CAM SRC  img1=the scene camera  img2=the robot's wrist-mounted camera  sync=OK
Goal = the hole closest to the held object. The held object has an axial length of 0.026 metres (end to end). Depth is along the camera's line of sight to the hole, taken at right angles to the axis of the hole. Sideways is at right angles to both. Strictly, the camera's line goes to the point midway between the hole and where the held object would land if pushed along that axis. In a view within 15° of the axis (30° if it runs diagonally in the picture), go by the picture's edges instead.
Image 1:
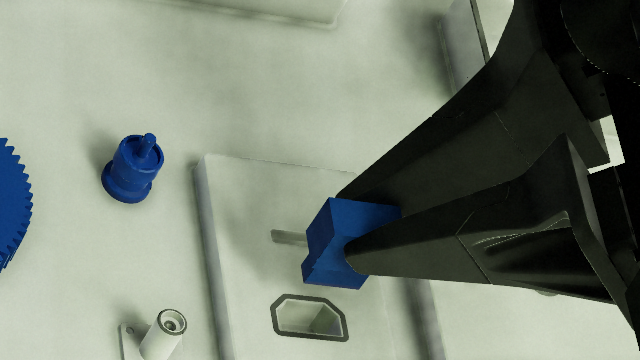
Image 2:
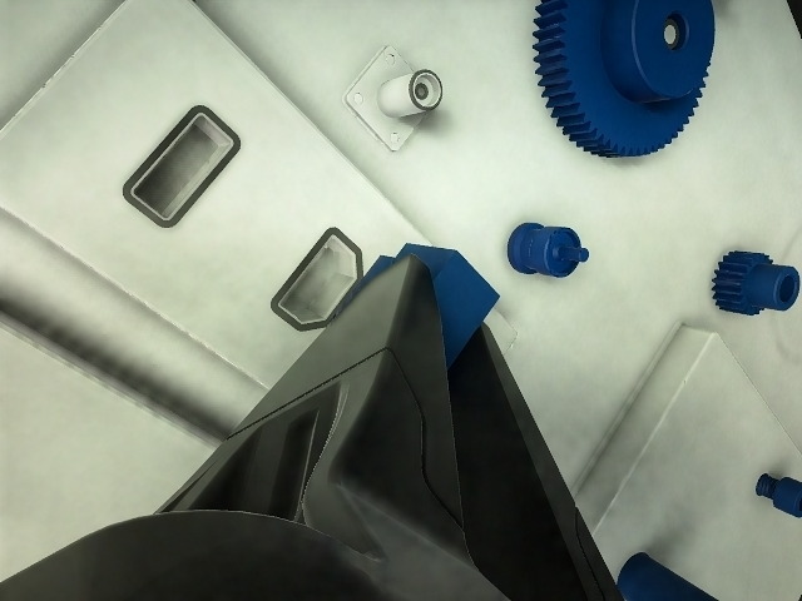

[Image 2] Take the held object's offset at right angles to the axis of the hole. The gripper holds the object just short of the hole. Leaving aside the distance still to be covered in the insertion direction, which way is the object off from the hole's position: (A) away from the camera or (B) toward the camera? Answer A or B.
A

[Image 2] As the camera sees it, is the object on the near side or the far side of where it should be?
the far side

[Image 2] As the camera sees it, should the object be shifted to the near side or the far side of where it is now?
the near side
